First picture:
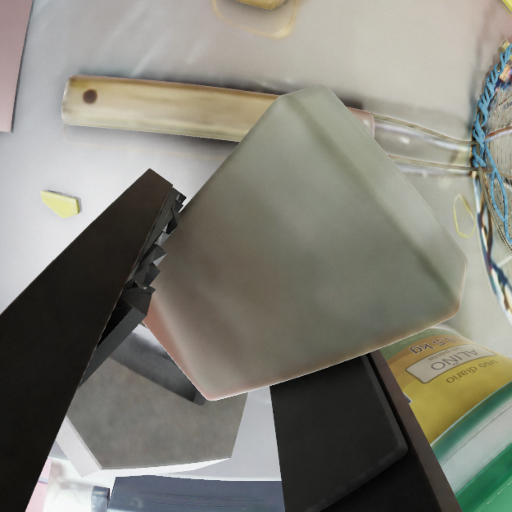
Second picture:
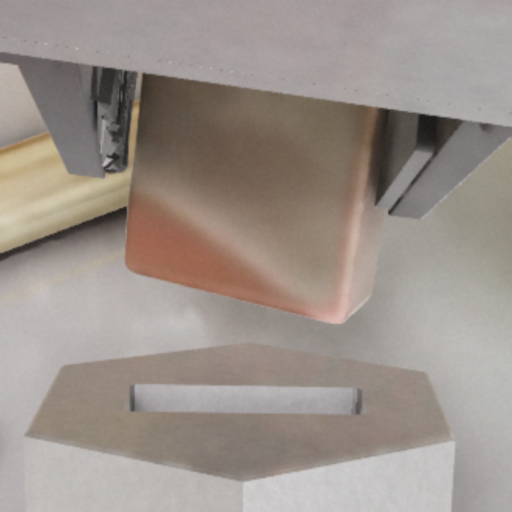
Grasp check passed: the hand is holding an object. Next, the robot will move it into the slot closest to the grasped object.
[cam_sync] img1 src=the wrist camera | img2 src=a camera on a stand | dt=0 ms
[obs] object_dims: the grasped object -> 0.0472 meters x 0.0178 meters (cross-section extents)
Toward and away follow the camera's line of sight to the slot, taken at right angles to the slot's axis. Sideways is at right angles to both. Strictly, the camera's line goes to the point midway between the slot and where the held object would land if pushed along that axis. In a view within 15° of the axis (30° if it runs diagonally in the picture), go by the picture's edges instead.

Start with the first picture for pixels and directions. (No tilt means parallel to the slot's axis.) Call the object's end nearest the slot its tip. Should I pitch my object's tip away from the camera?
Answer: No.
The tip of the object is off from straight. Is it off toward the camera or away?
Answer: away
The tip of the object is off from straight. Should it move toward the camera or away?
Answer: toward
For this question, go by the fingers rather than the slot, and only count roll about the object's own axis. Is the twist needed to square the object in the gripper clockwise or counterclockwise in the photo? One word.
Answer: counterclockwise
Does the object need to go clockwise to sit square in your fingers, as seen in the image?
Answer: No
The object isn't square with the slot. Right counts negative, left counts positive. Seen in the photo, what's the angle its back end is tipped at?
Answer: -7°
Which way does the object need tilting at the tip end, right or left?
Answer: Right
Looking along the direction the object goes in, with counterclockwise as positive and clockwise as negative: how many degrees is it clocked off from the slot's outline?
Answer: -22°
